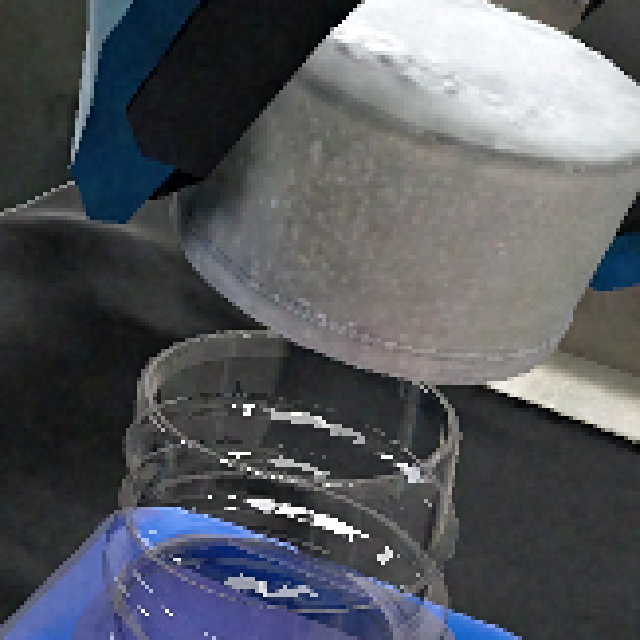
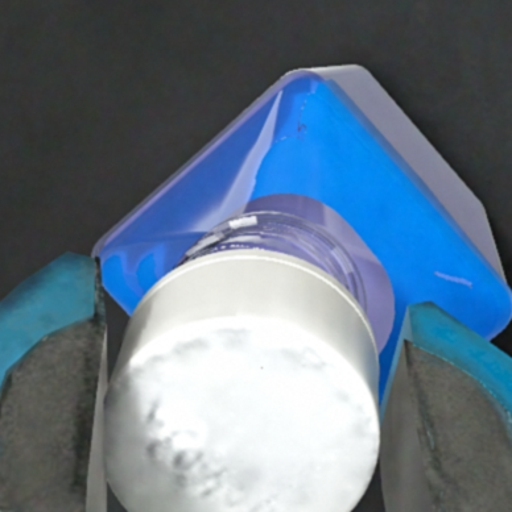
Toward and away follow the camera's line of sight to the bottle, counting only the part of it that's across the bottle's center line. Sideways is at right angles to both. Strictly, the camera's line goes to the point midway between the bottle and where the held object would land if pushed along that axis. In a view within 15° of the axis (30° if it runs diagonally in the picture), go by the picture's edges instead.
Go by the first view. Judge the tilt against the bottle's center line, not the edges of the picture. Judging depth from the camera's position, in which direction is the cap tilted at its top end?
Toward the camera's position
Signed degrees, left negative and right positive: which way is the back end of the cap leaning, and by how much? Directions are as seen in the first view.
+11°
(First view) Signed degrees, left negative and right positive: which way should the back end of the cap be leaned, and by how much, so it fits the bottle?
-11°
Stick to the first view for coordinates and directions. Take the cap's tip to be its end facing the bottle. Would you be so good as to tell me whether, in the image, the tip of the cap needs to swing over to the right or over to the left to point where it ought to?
It needs to swing 11° over to the right.
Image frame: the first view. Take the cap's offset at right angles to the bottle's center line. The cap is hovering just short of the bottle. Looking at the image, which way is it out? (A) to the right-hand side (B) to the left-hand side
A
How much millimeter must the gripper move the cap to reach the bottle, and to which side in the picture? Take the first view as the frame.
3.7 mm to the left
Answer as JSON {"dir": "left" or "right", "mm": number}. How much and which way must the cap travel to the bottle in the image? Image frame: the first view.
{"dir": "left", "mm": 3.7}
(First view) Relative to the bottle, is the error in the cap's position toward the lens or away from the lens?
Away from the lens
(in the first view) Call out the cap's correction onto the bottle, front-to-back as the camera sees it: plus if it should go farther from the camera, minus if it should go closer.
-2.0 mm
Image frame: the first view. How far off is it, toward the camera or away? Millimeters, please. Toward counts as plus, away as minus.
-2.0 mm
